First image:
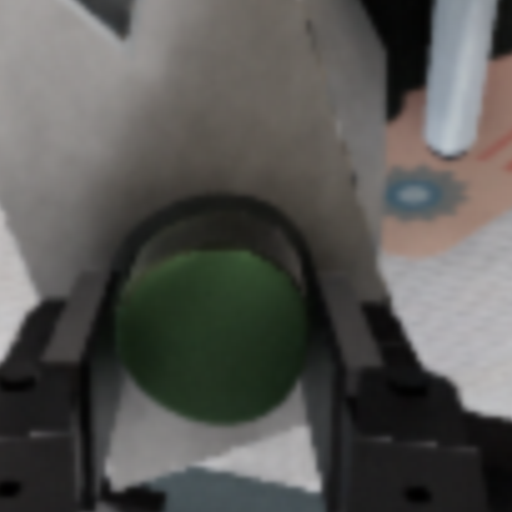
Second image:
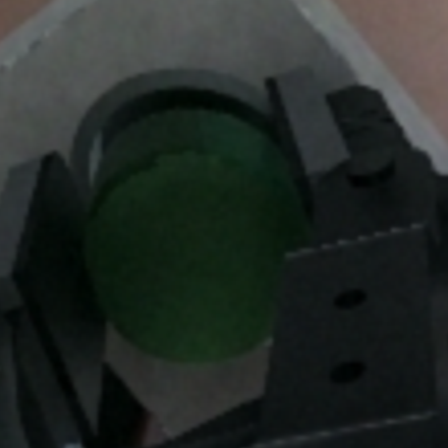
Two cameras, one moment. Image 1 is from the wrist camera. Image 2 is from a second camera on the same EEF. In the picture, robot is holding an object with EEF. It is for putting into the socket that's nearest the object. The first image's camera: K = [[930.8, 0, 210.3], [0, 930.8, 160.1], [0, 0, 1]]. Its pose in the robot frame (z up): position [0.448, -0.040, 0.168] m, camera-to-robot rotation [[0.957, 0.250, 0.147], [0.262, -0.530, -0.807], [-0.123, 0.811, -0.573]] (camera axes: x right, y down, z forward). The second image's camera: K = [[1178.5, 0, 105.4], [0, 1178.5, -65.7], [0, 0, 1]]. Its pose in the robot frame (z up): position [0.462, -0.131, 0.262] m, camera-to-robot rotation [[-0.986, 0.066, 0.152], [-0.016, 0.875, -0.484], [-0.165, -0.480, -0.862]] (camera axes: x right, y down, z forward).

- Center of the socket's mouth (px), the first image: [214, 294]
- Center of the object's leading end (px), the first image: [218, 291]
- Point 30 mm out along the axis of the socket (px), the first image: [232, 374]
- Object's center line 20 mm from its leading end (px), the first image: [217, 344]
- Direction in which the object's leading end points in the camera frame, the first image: [0.01, -0.26, 0.96]
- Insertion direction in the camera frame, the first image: [-0.08, -0.25, 0.97]
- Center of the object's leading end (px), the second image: [192, 205]
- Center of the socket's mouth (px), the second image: [192, 185]
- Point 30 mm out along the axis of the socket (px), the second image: [177, 293]
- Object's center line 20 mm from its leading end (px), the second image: [196, 269]
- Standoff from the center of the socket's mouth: 2.8 mm
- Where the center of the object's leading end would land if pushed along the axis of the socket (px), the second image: [193, 196]
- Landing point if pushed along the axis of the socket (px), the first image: [216, 284]
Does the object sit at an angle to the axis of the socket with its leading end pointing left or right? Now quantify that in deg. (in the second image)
Left, 4 deg
